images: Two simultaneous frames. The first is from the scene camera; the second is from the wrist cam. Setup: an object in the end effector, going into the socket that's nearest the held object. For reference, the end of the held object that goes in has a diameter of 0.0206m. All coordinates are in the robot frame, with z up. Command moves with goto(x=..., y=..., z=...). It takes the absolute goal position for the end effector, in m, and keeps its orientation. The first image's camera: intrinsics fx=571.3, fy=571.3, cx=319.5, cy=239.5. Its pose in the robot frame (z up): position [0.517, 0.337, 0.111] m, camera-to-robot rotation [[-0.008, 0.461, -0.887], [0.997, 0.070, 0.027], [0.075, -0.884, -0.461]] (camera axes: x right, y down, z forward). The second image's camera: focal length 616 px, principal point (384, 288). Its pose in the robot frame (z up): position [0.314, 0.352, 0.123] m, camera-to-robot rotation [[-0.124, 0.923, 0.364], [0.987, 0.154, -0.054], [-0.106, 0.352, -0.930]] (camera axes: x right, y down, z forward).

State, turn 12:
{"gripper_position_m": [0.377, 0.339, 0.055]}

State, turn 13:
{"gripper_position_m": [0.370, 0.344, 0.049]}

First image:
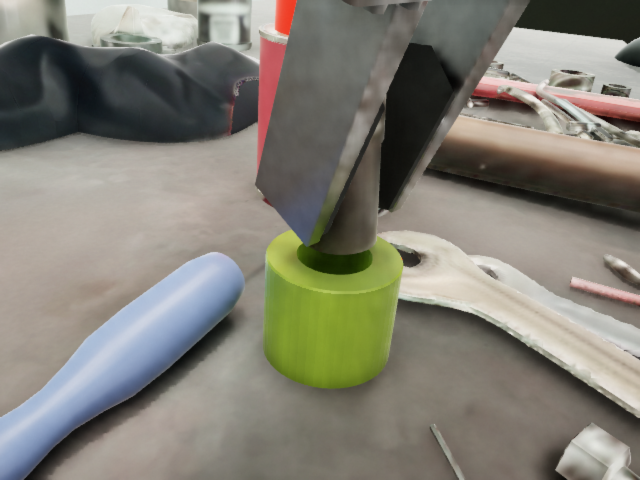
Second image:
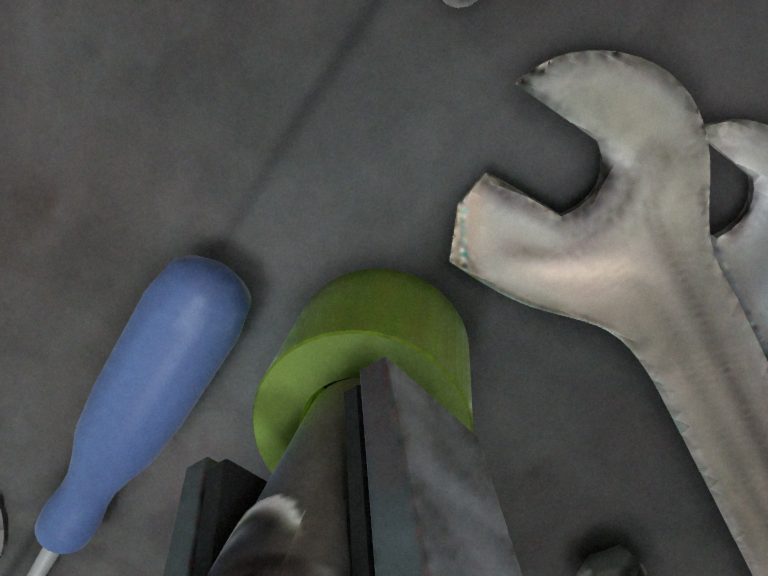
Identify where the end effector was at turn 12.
[0.377, 0.339, 0.055]

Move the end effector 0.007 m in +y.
goto(x=0.370, y=0.351, z=0.049)

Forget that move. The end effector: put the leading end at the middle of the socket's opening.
goto(x=0.373, y=0.343, z=0.045)
